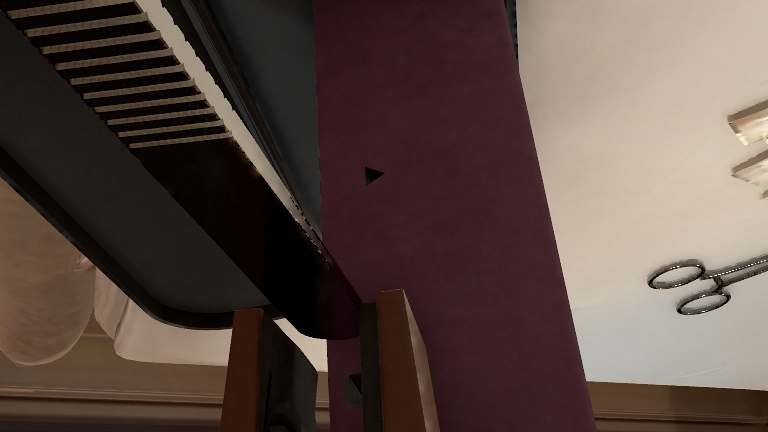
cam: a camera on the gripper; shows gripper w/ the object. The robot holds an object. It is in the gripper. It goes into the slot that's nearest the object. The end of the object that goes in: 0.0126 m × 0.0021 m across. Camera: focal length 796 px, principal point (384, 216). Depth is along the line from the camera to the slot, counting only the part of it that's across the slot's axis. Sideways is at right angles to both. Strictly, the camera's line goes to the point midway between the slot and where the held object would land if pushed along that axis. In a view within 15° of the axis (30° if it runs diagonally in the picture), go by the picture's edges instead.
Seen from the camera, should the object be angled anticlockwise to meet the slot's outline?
Yes
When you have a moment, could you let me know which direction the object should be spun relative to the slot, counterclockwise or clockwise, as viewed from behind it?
Counterclockwise
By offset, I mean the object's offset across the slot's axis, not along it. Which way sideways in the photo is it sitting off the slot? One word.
left
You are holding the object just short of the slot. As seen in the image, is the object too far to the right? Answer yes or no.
No
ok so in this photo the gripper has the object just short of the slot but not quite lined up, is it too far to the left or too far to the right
too far to the left
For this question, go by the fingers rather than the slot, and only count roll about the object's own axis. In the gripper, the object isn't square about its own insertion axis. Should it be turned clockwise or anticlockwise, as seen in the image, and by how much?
anticlockwise, 3°
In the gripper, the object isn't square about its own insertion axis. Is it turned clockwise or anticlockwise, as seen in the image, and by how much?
clockwise, 3°
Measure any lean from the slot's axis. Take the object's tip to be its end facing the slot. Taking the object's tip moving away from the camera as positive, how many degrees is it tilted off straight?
6°
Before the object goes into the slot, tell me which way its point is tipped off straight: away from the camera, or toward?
Away
